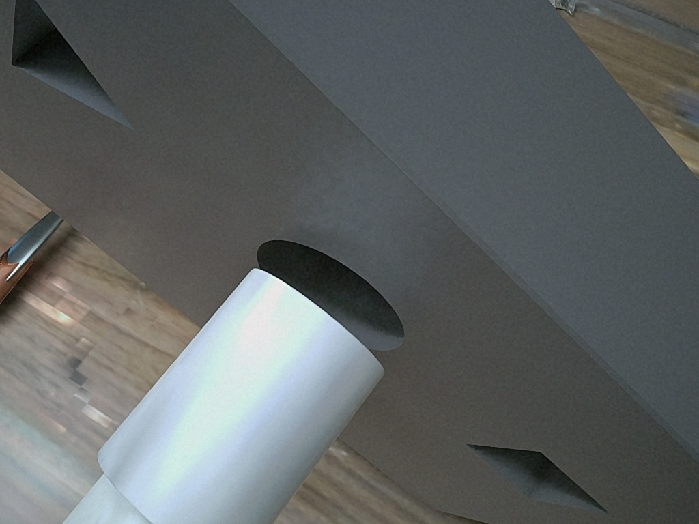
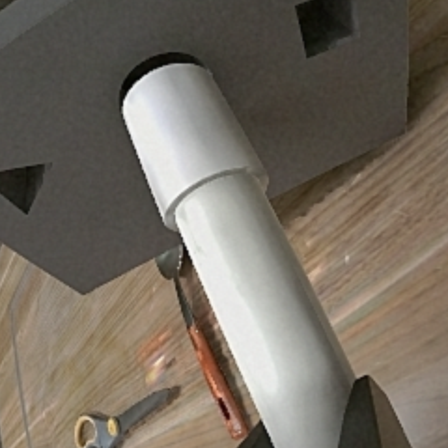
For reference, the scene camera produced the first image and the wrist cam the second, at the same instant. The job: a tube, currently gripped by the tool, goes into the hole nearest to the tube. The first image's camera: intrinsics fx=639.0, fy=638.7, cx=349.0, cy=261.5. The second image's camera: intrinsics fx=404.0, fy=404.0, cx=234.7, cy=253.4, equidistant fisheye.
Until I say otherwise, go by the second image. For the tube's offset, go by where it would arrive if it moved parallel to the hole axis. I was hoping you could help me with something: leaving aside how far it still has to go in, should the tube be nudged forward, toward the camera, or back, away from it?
back
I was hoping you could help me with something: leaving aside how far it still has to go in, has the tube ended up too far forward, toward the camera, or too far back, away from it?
forward
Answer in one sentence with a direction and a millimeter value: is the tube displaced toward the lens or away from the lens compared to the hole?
It is displaced 2.3 mm toward the lens.
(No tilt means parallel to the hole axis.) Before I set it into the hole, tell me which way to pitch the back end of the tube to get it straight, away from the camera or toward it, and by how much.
Toward the camera by 13°
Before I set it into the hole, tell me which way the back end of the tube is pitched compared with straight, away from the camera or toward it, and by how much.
Away from the camera by 13°
